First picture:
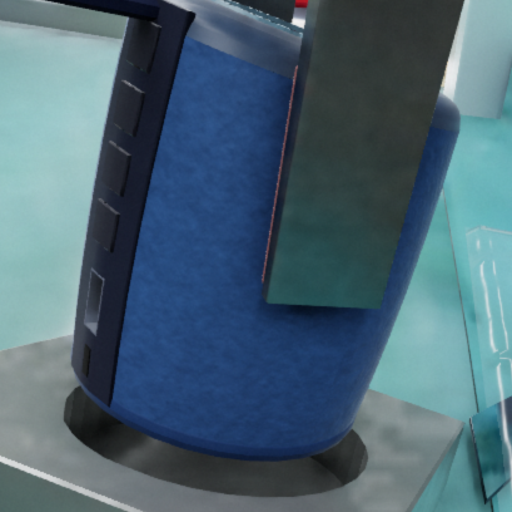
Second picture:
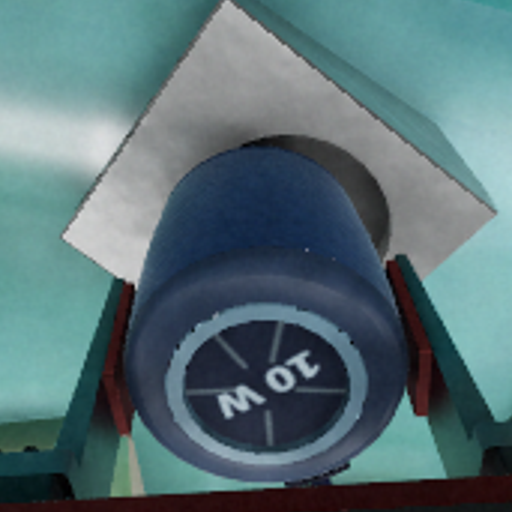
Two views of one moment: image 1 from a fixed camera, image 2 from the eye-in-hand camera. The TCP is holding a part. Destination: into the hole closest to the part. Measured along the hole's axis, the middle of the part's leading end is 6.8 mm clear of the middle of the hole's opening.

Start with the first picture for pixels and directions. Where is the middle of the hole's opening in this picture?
[224, 424]

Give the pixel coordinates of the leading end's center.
[220, 384]

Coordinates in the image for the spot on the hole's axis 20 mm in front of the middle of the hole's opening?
[240, 352]

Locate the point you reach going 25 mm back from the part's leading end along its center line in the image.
[243, 299]

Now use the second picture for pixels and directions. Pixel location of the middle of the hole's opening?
[288, 231]

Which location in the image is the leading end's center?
[257, 238]

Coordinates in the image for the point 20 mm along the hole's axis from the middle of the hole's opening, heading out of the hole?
[284, 255]

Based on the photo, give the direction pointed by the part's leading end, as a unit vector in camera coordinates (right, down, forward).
[0.04, -0.44, 0.90]

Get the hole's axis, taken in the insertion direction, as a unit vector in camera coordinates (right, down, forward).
[0.18, -0.45, 0.87]

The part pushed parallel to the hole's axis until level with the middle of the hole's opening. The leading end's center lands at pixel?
[259, 231]

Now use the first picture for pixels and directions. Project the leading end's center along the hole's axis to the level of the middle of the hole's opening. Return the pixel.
[215, 407]

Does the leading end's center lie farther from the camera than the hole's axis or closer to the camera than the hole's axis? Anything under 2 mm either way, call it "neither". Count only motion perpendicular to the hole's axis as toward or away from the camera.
Farther

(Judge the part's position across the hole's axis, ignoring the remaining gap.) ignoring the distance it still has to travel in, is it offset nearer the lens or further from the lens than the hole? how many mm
further from the lens, 10.8 mm

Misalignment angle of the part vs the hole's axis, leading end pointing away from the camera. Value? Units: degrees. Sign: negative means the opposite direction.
8

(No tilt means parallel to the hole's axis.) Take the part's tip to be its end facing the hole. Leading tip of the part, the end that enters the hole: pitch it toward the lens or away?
Toward the lens

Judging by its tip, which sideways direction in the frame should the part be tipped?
Right

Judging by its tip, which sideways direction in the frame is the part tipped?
Left

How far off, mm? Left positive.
3.2 mm

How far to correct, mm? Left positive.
-3.2 mm

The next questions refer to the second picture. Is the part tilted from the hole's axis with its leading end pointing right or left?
Left

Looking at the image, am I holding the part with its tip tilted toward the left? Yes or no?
Yes
